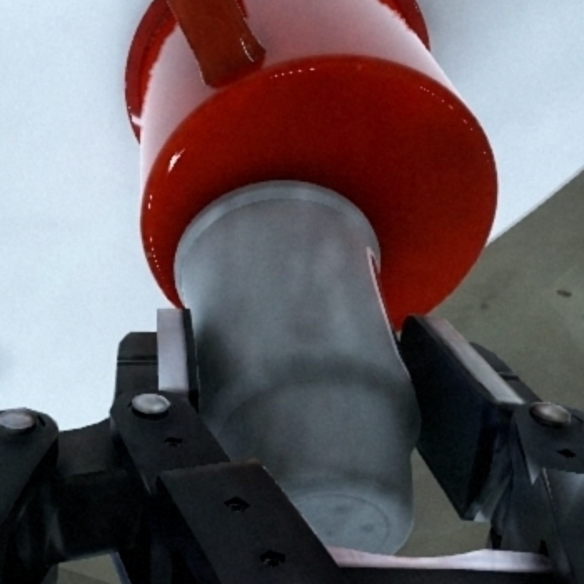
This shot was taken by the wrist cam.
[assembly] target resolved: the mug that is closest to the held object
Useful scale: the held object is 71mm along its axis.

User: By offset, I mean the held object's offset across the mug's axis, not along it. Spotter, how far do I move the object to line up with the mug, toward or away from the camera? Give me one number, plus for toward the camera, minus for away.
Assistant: +5.2 mm
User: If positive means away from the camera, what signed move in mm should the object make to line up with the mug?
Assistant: -5.2 mm
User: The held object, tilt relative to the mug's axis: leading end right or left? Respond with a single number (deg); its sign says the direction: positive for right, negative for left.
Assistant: 0.2
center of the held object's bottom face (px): (274, 262)
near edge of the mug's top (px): (282, 74)
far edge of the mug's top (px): (341, 355)
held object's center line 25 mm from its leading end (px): (288, 337)
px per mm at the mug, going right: 4.6
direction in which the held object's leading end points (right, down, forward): [0.03, -0.58, 0.81]
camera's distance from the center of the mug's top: 18.7 cm
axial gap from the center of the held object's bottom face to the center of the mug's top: 1.4 mm
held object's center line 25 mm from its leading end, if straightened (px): (288, 335)
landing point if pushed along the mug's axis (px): (274, 259)
